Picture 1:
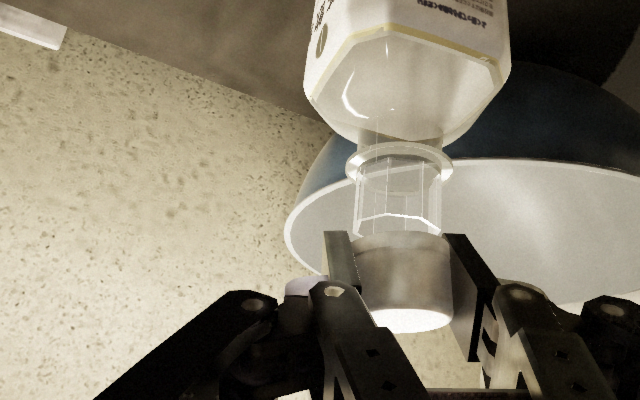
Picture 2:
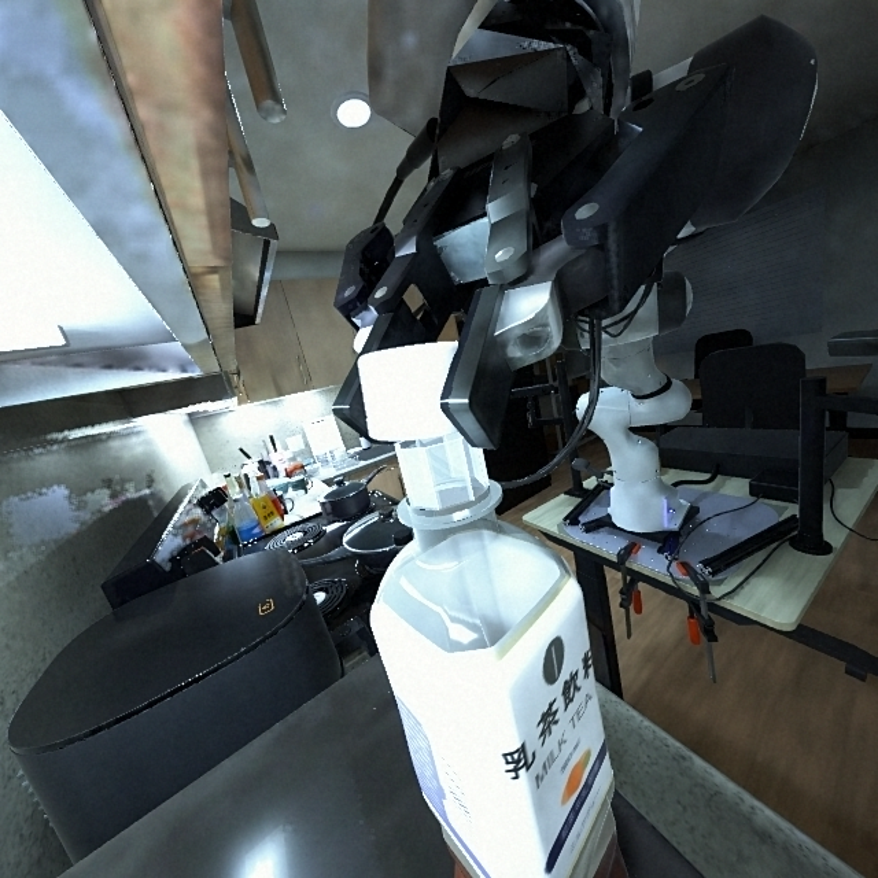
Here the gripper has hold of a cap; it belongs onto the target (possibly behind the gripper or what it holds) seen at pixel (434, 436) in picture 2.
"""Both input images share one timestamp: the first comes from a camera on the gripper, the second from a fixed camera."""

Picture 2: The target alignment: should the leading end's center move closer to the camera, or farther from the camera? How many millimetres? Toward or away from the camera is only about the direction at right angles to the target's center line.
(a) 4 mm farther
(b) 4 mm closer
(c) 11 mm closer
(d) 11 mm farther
a

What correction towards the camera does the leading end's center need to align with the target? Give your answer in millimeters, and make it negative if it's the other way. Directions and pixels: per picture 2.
-4

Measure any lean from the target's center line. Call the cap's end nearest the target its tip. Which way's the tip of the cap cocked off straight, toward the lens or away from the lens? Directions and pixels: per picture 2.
Away

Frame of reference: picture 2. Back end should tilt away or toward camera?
away
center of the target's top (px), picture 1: (395, 231)
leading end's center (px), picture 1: (395, 250)
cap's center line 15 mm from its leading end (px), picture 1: (398, 299)
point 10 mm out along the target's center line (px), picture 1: (393, 263)
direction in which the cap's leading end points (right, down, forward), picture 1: [0.00, -0.89, 0.45]
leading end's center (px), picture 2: (425, 426)
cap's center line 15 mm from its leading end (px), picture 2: (418, 373)
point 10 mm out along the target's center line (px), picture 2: (426, 404)
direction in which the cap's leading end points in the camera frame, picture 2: [0.12, 0.97, 0.23]
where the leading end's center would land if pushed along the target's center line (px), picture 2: (429, 440)
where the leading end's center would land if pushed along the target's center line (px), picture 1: (396, 237)

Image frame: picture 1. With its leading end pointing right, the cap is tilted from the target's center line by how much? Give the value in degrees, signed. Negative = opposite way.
-6

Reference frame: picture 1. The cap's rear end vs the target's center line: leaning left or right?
right

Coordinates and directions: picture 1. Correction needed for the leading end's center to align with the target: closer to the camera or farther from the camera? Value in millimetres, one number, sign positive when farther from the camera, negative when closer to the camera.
-5

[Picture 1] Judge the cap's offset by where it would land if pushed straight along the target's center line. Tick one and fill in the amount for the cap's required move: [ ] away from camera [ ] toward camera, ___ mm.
Toward camera, 5 mm
